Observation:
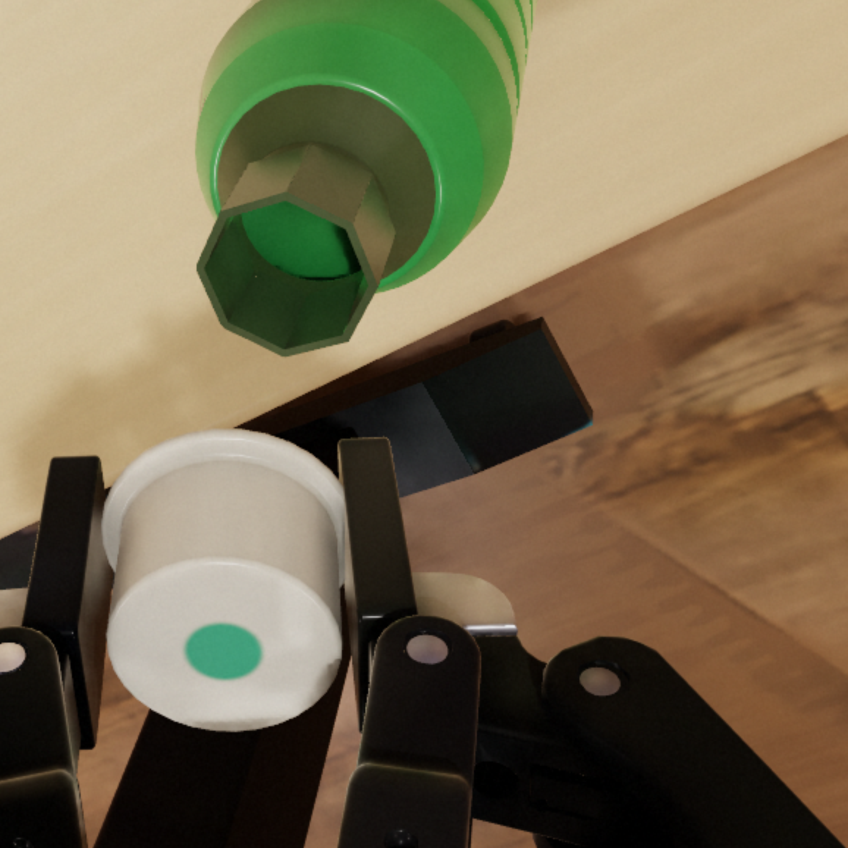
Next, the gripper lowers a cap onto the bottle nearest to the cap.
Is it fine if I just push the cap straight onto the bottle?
No. Tilt the cap's rear end 12.1 degrees left, pivoting on its leading end. Shift the cap 7.1 mm left and 18.6 mm closer to the camera. Then guide it straight on.
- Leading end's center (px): (229, 529)
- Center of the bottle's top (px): (285, 277)
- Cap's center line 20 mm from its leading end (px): (223, 632)
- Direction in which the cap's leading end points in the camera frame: [0.07, -0.52, 0.85]
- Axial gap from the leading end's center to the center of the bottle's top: 39.5 mm
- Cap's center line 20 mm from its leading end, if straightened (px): (191, 623)
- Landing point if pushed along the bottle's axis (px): (287, 384)
